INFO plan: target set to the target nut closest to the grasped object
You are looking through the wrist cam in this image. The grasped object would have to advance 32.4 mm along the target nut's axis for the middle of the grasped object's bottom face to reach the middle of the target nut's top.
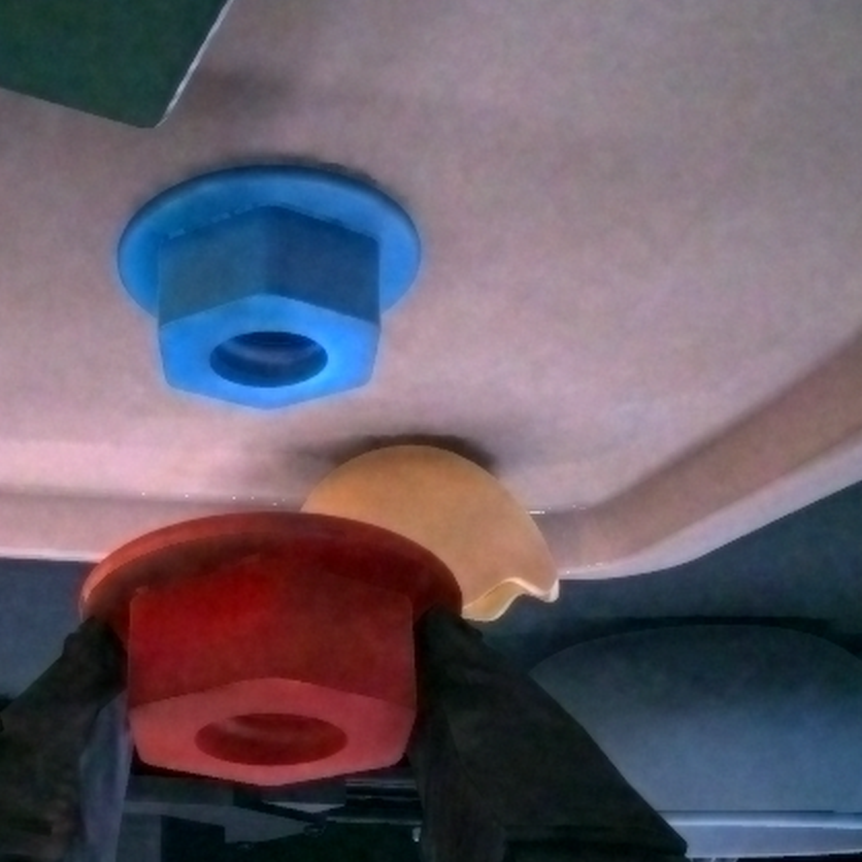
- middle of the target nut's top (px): (268, 361)
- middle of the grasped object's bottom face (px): (269, 604)
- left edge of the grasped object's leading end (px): (82, 605)
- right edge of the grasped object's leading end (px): (459, 603)
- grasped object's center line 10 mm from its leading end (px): (270, 706)
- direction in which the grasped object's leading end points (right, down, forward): [0.02, -0.90, 0.44]
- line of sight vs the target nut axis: 62°
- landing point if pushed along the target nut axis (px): (268, 287)
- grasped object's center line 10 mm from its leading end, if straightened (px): (269, 713)
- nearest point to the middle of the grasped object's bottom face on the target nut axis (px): (268, 644)
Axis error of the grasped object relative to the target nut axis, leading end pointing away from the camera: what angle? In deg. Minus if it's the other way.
11
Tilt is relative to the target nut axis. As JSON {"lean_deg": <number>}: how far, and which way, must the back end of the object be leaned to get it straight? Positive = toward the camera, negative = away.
{"lean_deg": -11}
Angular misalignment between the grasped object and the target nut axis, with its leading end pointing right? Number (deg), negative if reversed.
0
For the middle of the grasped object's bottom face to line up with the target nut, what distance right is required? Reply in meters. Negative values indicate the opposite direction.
-0.0001
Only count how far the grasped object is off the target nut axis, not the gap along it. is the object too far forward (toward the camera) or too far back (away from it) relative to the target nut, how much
too far forward, 15.2 mm
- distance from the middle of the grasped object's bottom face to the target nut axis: 0.0152 m
